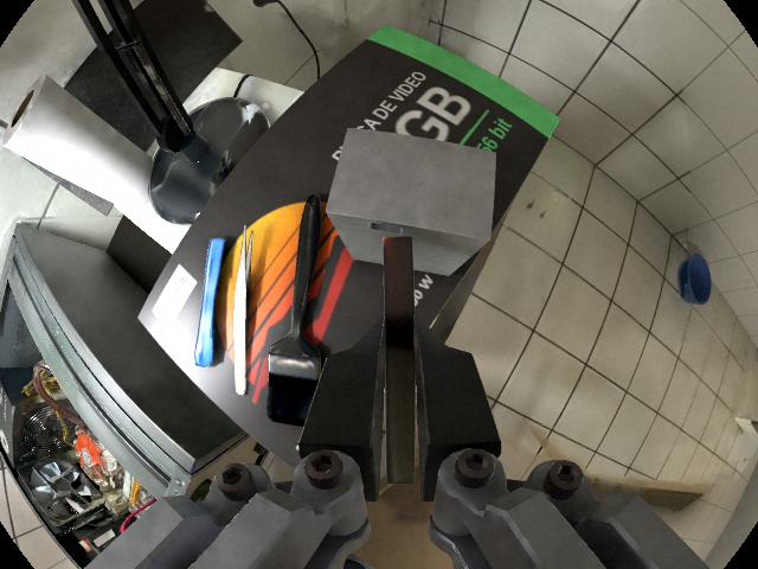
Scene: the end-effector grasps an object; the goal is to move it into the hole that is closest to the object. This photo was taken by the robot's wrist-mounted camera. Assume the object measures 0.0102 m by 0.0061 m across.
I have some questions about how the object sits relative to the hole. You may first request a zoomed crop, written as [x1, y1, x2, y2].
[320, 210, 460, 350]
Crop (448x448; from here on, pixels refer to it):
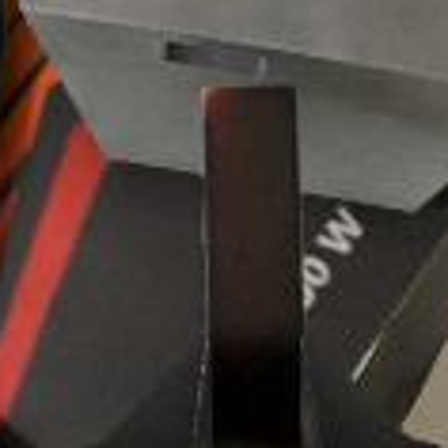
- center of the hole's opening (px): (211, 59)
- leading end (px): (249, 91)
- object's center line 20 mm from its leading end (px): (253, 274)
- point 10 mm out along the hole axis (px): (195, 143)
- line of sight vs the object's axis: 74 degrees
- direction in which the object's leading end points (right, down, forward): [-0.01, -0.99, 0.13]
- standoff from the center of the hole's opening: 4 mm
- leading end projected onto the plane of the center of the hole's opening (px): (255, 58)
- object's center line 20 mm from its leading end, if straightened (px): (216, 271)
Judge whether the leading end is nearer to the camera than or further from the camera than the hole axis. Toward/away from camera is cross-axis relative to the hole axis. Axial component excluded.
nearer
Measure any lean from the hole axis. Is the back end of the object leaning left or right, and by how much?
Right, 11°
